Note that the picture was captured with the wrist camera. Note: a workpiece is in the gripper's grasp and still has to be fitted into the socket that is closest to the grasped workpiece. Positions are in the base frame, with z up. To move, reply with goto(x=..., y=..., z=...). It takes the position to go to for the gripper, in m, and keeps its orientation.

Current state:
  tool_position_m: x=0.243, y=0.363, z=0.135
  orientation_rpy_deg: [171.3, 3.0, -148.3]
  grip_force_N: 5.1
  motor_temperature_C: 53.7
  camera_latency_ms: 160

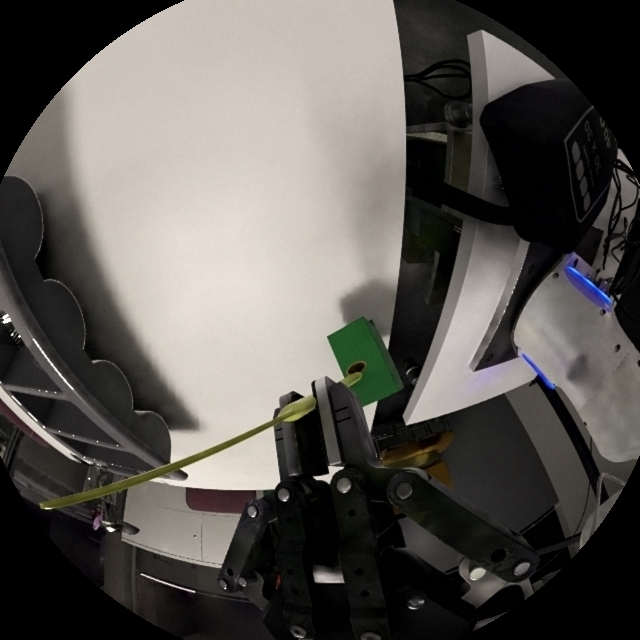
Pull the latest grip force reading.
5.1 N
